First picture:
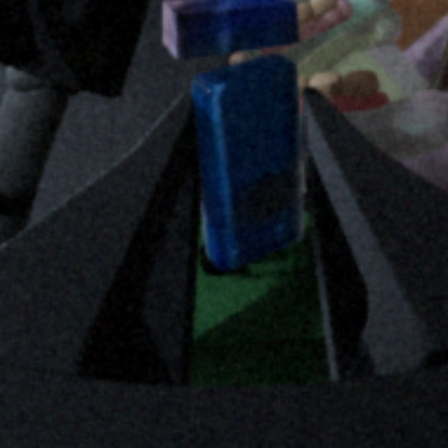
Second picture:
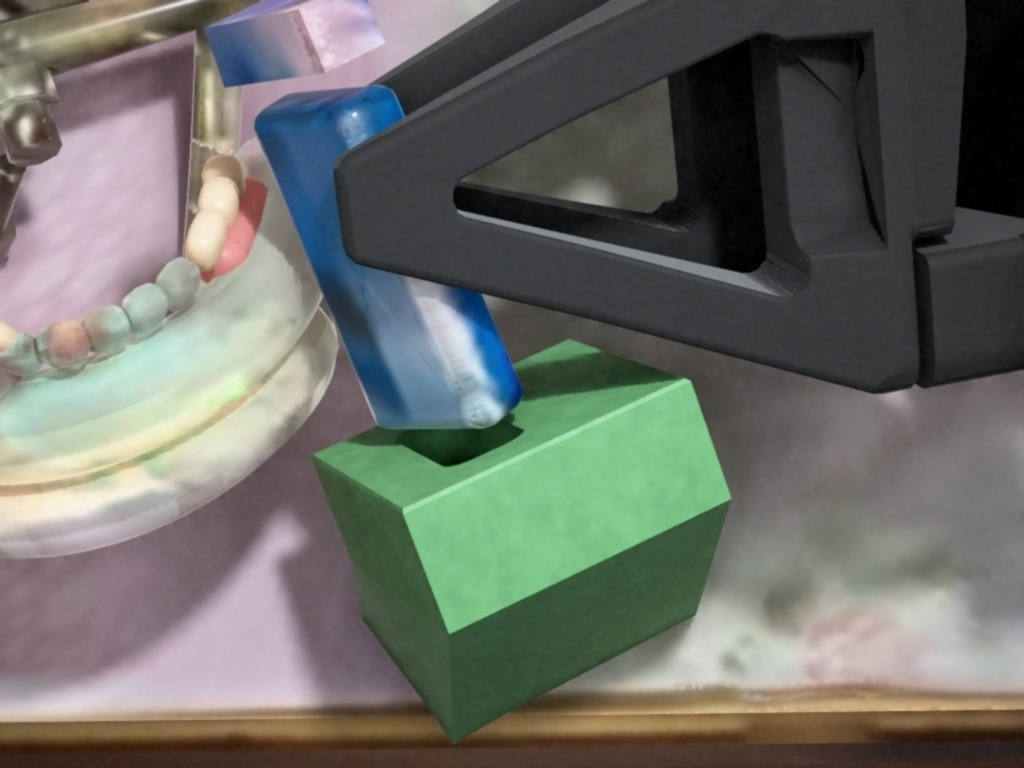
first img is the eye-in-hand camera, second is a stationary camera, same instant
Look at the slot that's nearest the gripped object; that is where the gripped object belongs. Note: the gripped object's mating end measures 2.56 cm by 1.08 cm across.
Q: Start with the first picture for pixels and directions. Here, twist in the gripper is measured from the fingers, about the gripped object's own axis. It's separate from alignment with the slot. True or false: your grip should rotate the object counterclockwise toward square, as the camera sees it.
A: False
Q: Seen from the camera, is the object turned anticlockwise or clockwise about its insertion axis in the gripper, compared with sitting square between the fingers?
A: Anticlockwise
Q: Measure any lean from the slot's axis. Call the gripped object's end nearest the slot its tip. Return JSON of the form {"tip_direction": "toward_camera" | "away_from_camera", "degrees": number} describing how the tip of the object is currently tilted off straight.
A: {"tip_direction": "toward_camera", "degrees": 2}
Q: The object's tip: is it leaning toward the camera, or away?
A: toward
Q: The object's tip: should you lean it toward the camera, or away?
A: away
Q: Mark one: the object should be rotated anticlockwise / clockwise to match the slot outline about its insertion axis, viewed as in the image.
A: clockwise
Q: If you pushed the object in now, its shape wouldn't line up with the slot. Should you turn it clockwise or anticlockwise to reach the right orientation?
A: Turn it clockwise.
